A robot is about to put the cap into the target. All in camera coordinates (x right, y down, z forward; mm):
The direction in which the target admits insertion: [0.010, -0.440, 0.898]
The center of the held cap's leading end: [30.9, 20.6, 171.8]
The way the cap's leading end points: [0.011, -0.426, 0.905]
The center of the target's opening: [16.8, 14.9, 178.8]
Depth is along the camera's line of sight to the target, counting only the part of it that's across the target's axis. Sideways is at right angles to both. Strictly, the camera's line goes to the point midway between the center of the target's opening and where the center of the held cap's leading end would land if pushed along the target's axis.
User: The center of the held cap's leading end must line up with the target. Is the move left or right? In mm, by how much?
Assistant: left, 13.4 mm
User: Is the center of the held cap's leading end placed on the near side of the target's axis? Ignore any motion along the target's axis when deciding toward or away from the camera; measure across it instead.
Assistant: no
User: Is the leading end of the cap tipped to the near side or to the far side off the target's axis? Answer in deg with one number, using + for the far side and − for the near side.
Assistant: 1
